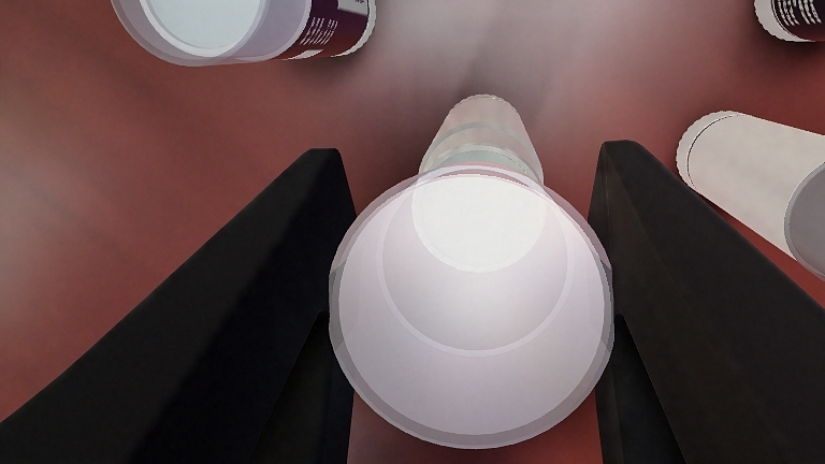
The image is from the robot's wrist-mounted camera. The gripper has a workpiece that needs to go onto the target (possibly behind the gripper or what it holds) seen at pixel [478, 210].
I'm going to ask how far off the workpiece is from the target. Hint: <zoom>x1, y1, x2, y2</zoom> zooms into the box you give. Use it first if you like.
<zoom>240, 50, 650, 460</zoom>
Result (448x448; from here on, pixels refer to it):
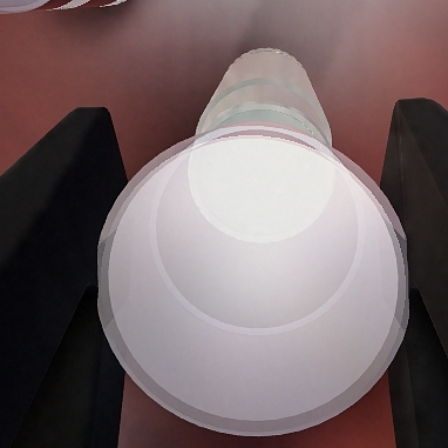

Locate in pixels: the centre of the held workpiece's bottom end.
(255, 230)

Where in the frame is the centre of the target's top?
(260, 174)

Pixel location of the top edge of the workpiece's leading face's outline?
(259, 120)

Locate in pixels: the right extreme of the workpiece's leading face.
(367, 235)

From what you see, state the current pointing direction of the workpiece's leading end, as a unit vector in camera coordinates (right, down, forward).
[0.12, -0.13, 0.98]

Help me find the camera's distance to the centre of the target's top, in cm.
10.2 cm

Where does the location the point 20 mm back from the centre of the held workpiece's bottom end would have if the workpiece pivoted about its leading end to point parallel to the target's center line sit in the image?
(250, 309)

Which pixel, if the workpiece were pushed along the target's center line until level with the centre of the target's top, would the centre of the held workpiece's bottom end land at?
(259, 172)

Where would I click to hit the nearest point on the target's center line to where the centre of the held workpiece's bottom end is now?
(257, 233)

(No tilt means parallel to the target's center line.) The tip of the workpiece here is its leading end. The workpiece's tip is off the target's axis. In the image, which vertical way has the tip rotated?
Down

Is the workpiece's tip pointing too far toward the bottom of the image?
Yes

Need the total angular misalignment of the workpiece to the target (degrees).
9°
